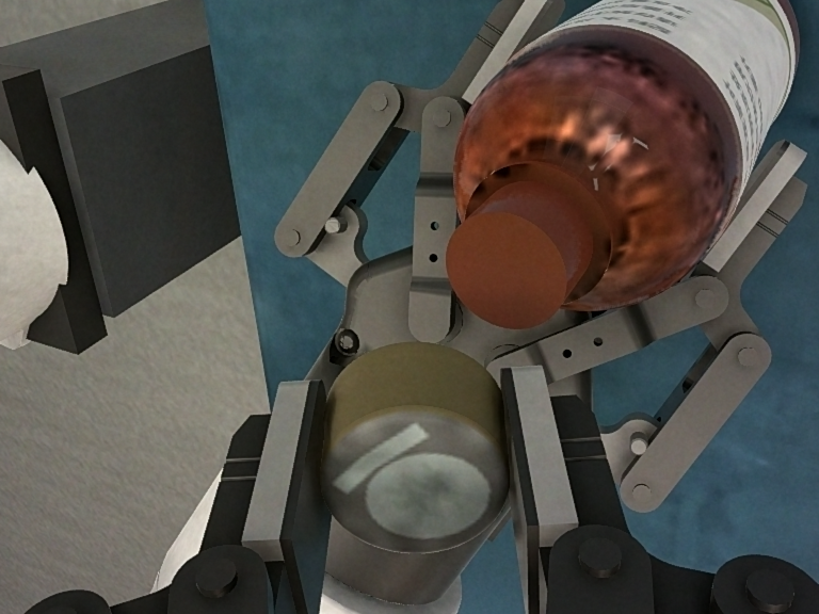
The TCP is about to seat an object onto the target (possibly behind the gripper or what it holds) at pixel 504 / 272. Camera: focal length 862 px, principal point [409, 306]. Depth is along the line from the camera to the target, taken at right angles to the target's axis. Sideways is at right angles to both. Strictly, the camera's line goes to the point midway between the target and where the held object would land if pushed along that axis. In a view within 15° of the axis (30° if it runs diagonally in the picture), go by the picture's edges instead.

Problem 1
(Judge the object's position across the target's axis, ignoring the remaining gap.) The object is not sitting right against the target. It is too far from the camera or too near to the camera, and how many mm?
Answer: Too far from the camera, by 10.9 mm.
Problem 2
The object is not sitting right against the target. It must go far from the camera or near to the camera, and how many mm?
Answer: Near to the camera, by 10.9 mm.
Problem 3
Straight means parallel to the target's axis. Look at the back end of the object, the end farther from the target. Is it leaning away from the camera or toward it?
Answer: Toward it
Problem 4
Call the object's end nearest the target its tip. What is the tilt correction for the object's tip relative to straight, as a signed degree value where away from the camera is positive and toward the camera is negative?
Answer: -15°
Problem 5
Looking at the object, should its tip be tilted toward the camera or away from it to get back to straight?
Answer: toward
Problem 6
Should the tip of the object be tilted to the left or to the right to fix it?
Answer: The tip should be tilted to the right.
